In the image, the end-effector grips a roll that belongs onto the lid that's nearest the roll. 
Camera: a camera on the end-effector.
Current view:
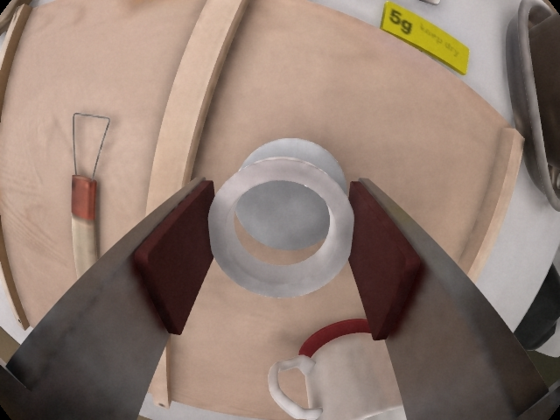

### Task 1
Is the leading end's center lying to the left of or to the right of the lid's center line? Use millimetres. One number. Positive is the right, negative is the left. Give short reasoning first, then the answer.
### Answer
Leading end at (281, 222), lid at (291, 198)
Gap along the axis ≈ 17.6 mm
Pushed straight on, it lands at (279, 208)
Its miss has a component of 14.5 px to the left
Scale that way ≈ 2.41 px/mm
Offset = 14.5 / 2.41 = 6.0 mm
Answer: -6.0
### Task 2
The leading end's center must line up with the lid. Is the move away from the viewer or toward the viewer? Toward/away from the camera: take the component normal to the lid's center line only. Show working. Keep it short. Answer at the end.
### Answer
Leading end at (281, 222), lid at (291, 198)
Gap along the axis ≈ 17.6 mm
Pushed straight on, it lands at (279, 208)
Its miss has a component of 7.2 px away from the viewer
Scale that way ≈ 2.33 px/mm
Offset = 7.2 / 2.33 = 3.1 mm
Answer: Toward
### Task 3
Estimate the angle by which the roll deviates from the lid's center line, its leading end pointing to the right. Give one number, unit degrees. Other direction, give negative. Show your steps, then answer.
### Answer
Leading end at (281, 222)
10 mm back along its center line: (280, 233)
If it were straight, that would be at (283, 233)
The difference has a component of 2.5 px to the left
At about 3.27 px/mm, that's 2.5 / 3.27 = 0.8 mm
Its back end leans asin(0.8 / 10) = 5° that way, so its leading end points to the right
Answer: 5
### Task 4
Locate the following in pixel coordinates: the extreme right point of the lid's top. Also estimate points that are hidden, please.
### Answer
(347, 183)
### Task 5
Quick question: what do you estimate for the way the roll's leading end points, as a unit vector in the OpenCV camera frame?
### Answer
[0.03, -0.28, 0.96]
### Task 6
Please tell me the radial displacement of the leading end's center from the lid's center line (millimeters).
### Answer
6.8 mm
